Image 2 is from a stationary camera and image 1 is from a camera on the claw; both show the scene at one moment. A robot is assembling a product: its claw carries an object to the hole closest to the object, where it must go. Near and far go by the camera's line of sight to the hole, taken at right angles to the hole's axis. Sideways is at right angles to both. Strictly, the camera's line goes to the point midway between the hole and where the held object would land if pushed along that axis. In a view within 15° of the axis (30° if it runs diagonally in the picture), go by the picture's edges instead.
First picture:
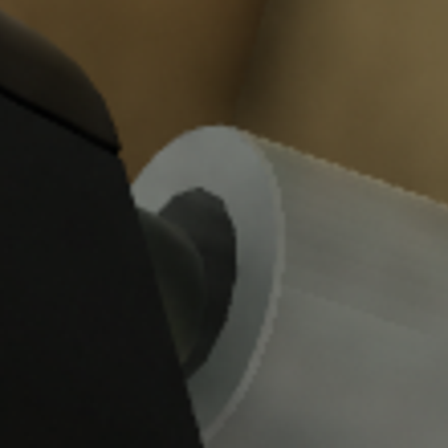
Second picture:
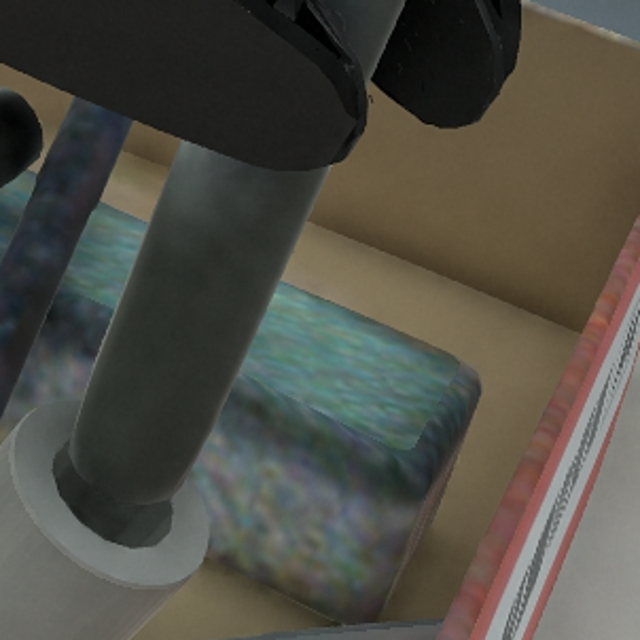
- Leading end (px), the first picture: [152, 309]
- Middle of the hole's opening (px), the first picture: [176, 289]
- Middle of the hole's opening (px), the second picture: [113, 490]
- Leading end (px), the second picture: [122, 470]
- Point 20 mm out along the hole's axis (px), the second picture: [210, 381]
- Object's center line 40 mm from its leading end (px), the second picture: [237, 193]
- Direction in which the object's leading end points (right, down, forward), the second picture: [-0.27, 0.71, 0.66]
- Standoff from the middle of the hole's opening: 2 mm
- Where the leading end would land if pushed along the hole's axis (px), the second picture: [115, 478]
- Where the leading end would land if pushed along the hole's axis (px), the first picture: [170, 315]
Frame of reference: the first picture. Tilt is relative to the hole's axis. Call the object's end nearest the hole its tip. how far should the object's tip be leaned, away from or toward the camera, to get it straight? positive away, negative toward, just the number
-15°
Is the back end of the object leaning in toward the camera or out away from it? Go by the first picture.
toward
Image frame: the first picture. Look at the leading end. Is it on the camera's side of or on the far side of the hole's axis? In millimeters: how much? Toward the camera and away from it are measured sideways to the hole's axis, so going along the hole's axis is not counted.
0 mm
